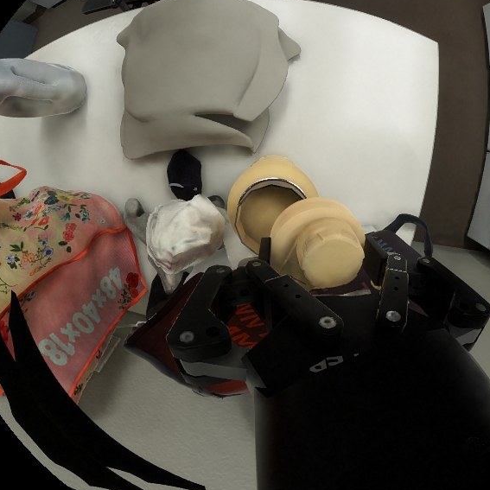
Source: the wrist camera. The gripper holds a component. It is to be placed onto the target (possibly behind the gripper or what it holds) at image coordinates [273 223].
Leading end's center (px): (314, 238)
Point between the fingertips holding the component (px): (315, 244)
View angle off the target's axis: 18.9 degrees
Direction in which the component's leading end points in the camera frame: [-0.02, -0.46, 0.89]
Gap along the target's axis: 11.2 mm
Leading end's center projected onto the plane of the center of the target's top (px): (312, 233)
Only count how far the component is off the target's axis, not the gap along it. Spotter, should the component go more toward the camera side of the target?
Yes
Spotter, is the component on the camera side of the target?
No
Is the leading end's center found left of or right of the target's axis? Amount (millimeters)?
29.0 mm right
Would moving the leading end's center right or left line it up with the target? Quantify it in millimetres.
29.0 mm left
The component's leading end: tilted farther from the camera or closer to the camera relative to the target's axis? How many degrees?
8.7 degrees closer
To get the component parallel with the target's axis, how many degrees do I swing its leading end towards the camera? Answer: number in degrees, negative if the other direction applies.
-8.7
